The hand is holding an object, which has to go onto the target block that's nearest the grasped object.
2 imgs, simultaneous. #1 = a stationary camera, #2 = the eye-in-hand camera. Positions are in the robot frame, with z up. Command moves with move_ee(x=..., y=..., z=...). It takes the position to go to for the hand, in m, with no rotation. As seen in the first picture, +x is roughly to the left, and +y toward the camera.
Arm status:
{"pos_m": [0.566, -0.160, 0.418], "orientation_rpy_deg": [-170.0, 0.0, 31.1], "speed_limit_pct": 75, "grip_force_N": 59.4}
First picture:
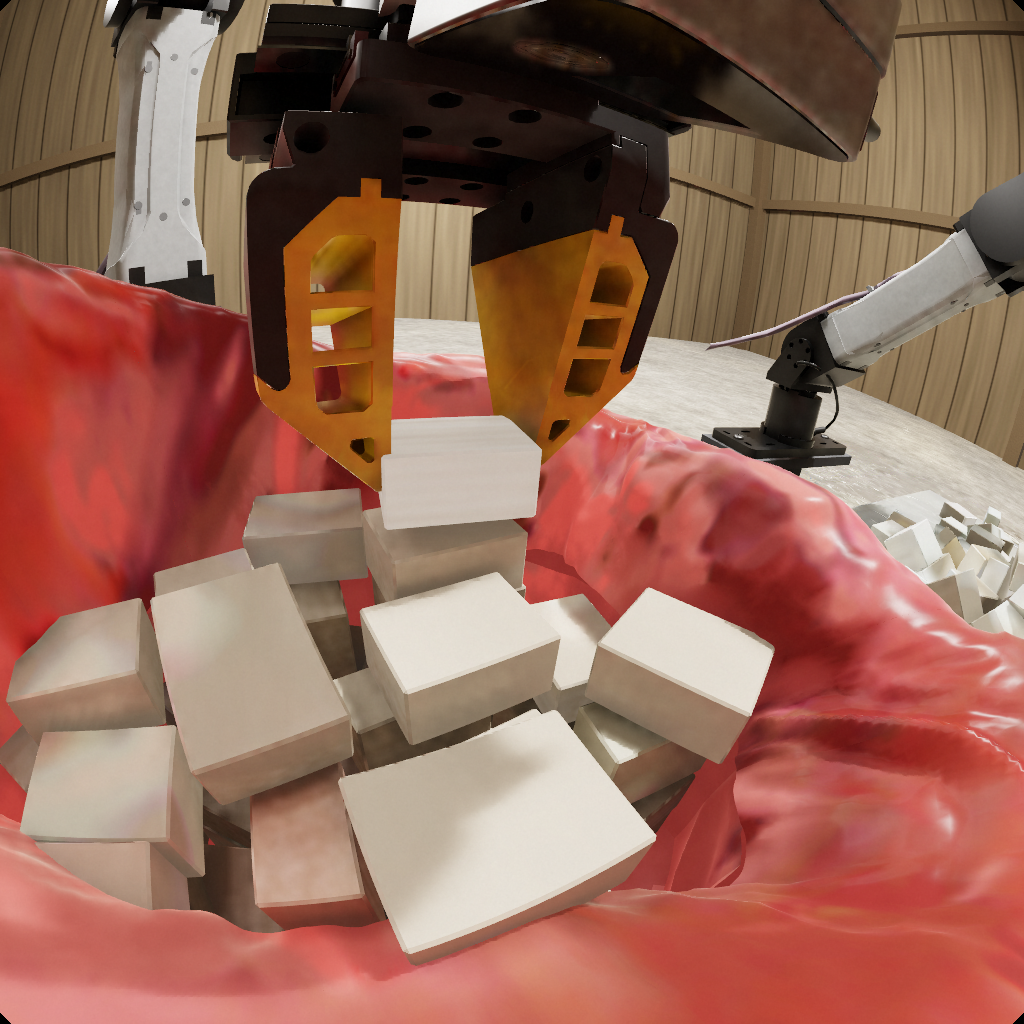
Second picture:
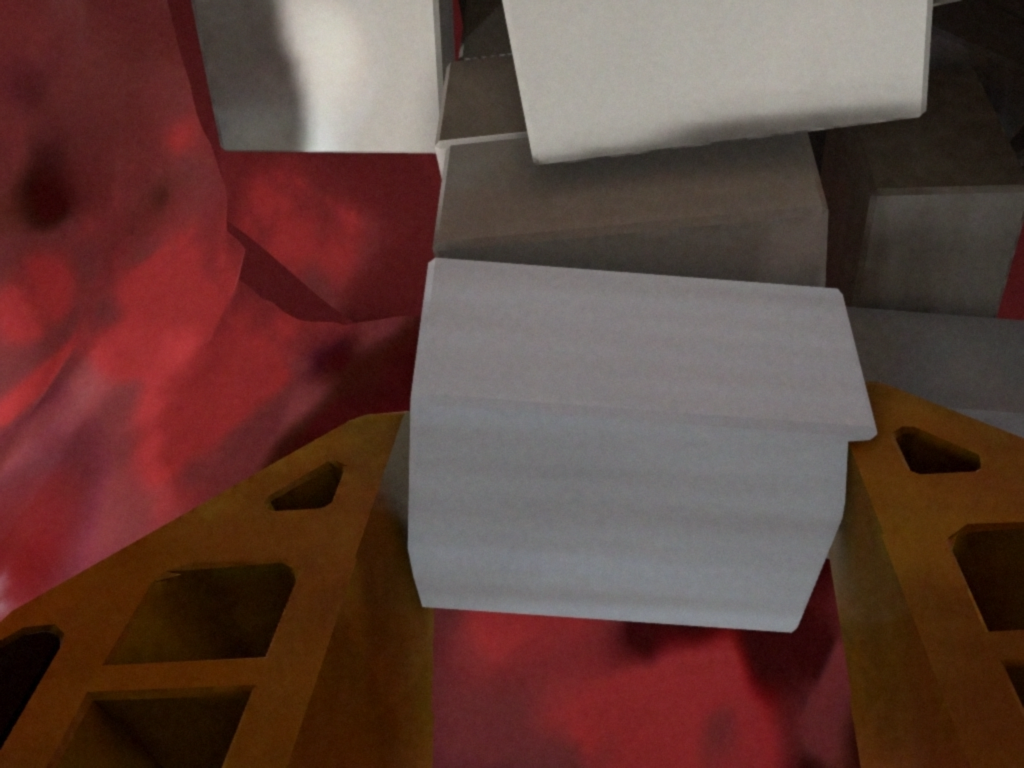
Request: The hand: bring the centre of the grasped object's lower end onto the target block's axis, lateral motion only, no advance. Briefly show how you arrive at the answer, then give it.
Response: Now at [0.566, -0.160, 0.418]
Move by [0.002, 0.001, 0.000]
x: 0.566 + 0.002 = 0.568
y: -0.160 + 0.001 = -0.159
z: 0.418 + 0.000 = 0.418
Final answer: move_ee(x=0.568, y=-0.159, z=0.418)
